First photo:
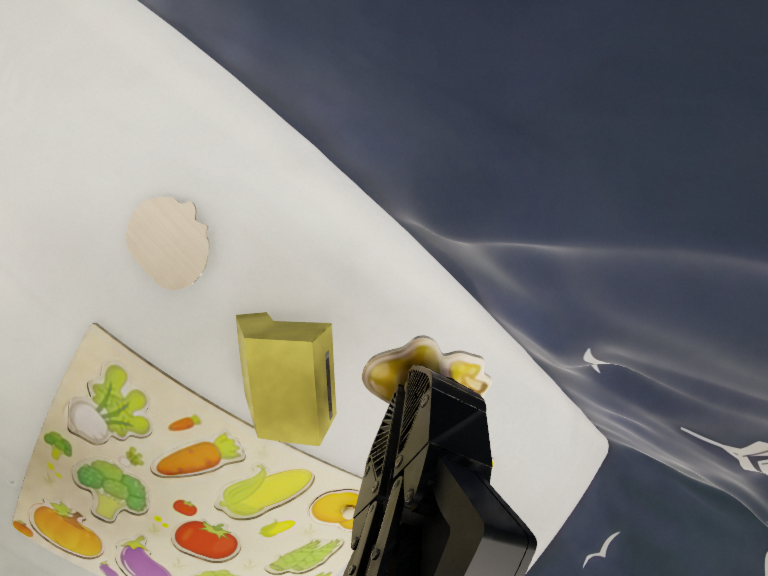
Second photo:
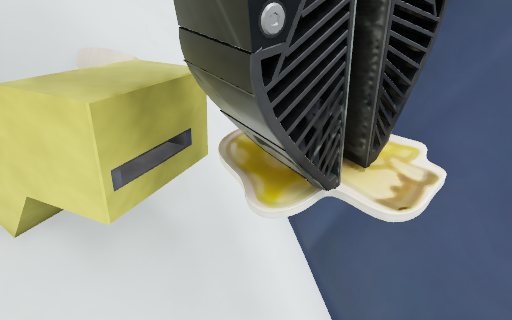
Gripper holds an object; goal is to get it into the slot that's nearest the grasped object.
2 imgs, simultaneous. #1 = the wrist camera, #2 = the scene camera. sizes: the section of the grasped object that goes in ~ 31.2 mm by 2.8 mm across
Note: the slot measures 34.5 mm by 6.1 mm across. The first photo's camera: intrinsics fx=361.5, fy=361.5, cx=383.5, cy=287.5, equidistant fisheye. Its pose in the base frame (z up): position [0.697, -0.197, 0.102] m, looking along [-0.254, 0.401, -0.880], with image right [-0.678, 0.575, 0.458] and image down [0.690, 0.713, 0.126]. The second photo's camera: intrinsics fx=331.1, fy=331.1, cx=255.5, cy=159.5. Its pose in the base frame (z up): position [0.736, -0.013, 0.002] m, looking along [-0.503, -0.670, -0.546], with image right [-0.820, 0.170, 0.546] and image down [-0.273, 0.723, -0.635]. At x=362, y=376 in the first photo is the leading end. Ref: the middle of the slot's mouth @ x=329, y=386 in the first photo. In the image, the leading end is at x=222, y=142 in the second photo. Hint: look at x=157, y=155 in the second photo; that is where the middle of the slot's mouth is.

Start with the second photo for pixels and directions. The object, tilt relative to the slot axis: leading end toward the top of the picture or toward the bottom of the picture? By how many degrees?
Down, 2°
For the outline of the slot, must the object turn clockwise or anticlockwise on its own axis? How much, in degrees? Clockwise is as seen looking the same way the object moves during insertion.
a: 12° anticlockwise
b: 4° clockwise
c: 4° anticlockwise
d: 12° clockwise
d
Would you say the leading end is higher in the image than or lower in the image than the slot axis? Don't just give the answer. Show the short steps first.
Leading end at x=222, y=142, slot at x=157, y=155
Gap along the axis ≈ 20.1 mm
Pushed straight in, it lands at x=173, y=131
Its miss has a component of 26.4 px toward the top of the picture
Scale that way ≈ 2.83 px/mm
Offset = 26.4 / 2.83 = 9.3 mm
Answer: Higher
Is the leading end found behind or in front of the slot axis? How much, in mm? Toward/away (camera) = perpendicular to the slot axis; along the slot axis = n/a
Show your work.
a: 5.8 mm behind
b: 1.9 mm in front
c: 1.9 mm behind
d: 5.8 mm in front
The second photo: leading end at x=222, y=142, slot at x=157, y=155
The first photo: leading end at x=362, y=376, slot at x=329, y=386
Let g be the gap along the axis, d the offset away from the second photo's camera, and s the offset downward in the second photo
s ≈ -9.4 mm
In the second photo it looks 19.5 mm out along the axis: 0.81 g + 0.59 d + 0.03 s = 19.5
In the first photo it looks -6.4 mm across the axis (down is positive): -1.0 d + 0.06 s = -6.4
Solving: g = 20.2 mm, d = 5.8 mm
Answer: a
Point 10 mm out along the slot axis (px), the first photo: x=346, y=387
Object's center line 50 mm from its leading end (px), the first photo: x=457, y=379
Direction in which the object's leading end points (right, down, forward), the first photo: [-0.99, 0.00, 0.16]
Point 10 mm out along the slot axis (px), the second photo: x=182, y=161
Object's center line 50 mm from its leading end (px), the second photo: x=376, y=166
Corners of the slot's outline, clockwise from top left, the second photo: x=119, y=167, x=185, y=131, x=186, y=146, x=122, y=185
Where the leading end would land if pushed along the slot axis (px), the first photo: x=325, y=374
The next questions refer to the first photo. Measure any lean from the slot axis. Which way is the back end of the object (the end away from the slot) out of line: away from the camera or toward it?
Toward it
